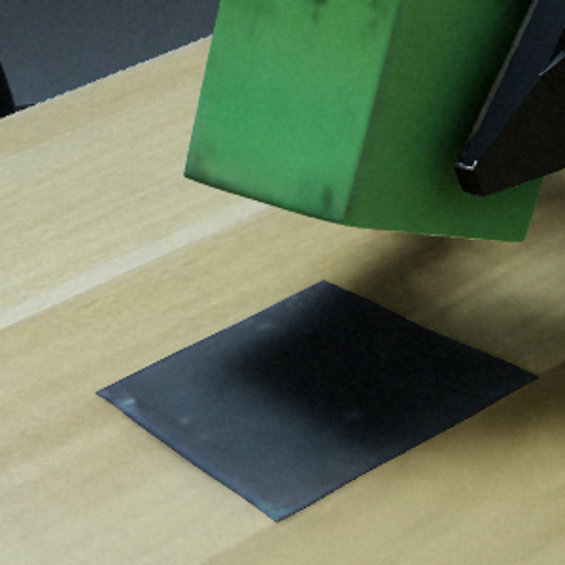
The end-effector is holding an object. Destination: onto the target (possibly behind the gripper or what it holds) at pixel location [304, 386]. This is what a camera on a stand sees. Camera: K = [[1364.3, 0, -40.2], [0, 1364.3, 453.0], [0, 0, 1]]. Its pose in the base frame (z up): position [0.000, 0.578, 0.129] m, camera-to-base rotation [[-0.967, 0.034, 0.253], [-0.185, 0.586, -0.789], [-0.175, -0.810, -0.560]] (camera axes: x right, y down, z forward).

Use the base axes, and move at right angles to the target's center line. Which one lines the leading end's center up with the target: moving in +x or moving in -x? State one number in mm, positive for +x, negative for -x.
7.7
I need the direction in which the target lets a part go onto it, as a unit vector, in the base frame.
[0.00, 0.00, -1.00]
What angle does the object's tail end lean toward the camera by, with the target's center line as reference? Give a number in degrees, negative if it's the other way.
-21
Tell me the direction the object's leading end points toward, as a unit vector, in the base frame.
[0.27, 0.34, -0.90]
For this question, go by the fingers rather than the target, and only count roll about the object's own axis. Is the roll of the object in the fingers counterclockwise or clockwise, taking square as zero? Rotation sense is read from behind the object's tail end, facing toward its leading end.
clockwise
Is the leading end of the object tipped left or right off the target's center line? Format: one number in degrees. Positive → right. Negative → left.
-15
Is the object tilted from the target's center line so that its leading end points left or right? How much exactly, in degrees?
left, 15°
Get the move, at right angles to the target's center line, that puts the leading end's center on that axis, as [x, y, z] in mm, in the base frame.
[7.7, 12.3, 0.0]
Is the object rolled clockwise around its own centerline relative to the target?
yes
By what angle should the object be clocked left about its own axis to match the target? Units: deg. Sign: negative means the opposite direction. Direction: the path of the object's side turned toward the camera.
-3
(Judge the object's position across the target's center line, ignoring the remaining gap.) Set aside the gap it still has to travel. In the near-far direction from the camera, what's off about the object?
It's too far from the camera.
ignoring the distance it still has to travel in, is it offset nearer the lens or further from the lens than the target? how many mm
further from the lens, 12.3 mm
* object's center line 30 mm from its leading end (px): (395, 20)
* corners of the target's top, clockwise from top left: (87, 394), (323, 278), (541, 376), (280, 523)
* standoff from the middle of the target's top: 25.5 mm
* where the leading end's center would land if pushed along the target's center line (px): (349, 345)
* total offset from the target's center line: 14.5 mm
